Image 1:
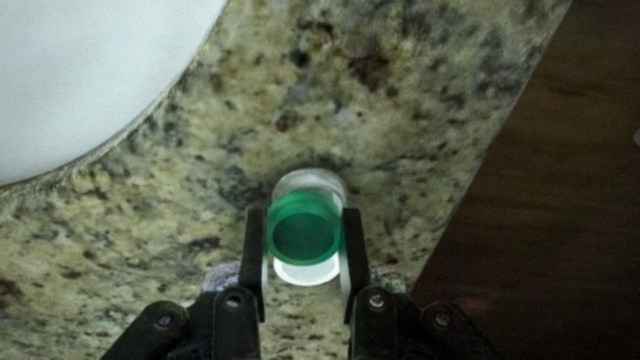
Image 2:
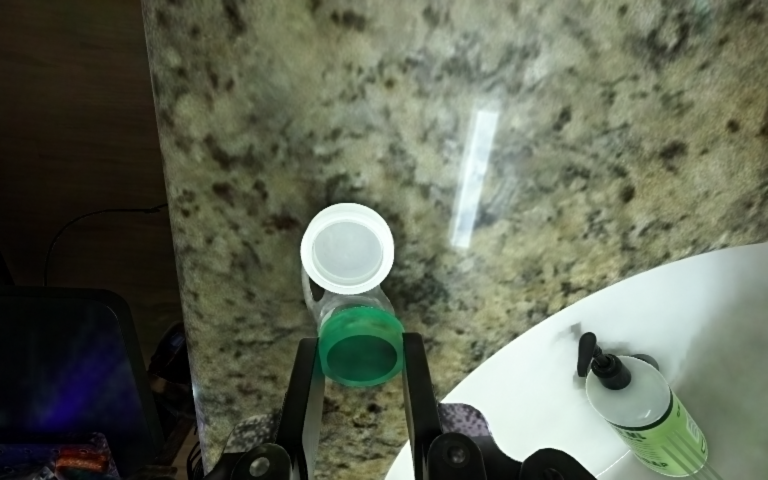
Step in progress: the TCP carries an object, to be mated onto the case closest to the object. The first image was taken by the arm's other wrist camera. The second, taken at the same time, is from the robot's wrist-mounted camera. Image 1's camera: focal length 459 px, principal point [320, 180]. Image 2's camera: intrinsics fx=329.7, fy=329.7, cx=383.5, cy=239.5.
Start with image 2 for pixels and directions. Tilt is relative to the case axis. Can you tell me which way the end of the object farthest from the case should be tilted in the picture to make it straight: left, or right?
Left

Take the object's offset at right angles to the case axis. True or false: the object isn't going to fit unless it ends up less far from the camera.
False

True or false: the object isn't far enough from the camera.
True

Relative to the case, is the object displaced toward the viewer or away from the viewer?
Toward the viewer

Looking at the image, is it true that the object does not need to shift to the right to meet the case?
Yes

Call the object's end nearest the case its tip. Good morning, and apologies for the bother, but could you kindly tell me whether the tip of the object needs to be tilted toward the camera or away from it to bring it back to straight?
Away

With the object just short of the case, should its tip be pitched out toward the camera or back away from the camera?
Back away from the camera

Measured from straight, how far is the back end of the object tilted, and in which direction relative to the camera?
8.5°, away from the camera
